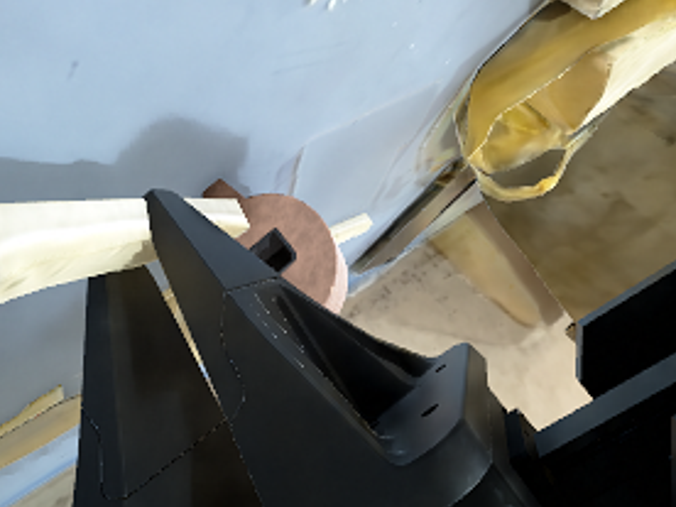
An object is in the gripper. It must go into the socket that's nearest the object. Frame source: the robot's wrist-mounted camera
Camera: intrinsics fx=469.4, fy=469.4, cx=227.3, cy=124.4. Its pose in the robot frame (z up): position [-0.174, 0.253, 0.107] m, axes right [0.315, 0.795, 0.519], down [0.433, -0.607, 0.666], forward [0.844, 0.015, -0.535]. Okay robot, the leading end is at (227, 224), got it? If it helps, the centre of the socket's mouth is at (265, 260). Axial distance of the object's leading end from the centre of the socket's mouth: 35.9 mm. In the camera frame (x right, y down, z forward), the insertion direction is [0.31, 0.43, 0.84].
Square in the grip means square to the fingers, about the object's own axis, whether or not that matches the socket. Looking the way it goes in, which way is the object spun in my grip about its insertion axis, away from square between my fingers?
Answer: Clockwise
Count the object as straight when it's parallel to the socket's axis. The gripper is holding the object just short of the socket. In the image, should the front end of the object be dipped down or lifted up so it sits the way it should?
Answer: down
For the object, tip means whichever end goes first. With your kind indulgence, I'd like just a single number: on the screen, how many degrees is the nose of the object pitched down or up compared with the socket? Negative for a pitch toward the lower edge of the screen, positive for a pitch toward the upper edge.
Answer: +17°
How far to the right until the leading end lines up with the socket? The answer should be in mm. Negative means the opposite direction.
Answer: 5
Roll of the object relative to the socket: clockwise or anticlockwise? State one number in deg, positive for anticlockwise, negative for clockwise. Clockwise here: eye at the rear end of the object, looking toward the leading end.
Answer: -11
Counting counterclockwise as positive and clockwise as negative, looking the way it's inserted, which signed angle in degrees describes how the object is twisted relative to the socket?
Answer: -11°
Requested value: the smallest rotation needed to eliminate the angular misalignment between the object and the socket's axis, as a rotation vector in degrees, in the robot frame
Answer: [0, -10, -16]
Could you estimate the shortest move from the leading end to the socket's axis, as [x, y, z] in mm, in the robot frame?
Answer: [0.0, 0.7, 7.4]
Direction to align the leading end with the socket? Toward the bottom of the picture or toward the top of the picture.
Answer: down
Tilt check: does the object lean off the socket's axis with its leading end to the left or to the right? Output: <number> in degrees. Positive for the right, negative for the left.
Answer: 8
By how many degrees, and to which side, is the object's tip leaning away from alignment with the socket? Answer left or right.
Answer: 8 degrees, right
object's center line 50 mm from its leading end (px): (143, 236)
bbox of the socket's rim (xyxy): [239, 232, 291, 288]
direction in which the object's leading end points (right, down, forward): [0.42, 0.13, 0.90]
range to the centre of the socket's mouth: 19.8 cm
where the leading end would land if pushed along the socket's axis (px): (254, 246)
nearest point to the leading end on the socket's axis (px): (240, 240)
